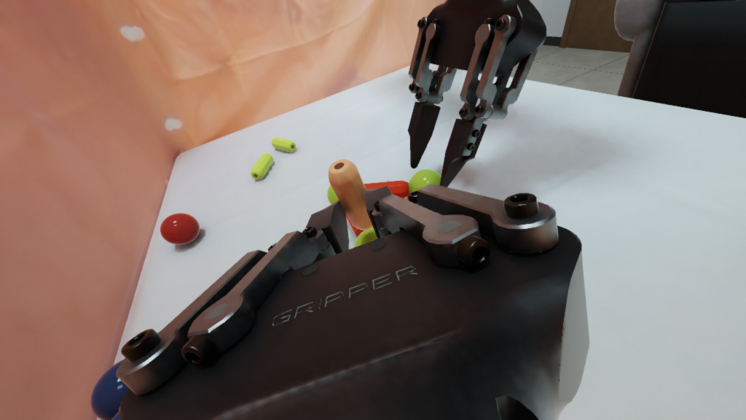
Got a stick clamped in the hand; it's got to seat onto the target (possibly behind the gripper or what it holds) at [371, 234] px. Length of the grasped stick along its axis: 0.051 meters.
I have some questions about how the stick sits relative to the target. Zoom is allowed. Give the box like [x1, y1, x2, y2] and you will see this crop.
[300, 160, 430, 290]
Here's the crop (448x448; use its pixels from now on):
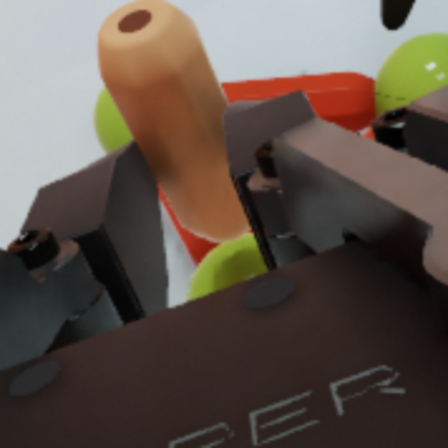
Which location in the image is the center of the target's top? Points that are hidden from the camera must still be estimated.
(245, 258)
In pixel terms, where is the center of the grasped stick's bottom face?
(229, 218)
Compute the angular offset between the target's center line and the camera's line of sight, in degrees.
43.4°
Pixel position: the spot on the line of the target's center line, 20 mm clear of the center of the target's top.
(224, 193)
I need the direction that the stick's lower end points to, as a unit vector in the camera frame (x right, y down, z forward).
[0.29, 0.67, 0.68]
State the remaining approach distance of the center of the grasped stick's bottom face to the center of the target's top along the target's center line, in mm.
15.3 mm
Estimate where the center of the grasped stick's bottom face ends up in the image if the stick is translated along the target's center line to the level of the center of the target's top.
(245, 267)
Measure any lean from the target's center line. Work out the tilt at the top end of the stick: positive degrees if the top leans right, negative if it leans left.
-5.5°
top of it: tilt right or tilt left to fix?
right
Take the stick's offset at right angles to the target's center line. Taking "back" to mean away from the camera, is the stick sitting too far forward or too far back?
too far forward
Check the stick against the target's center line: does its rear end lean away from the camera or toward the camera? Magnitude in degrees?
Toward, 1.5°
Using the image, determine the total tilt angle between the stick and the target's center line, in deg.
5.7°
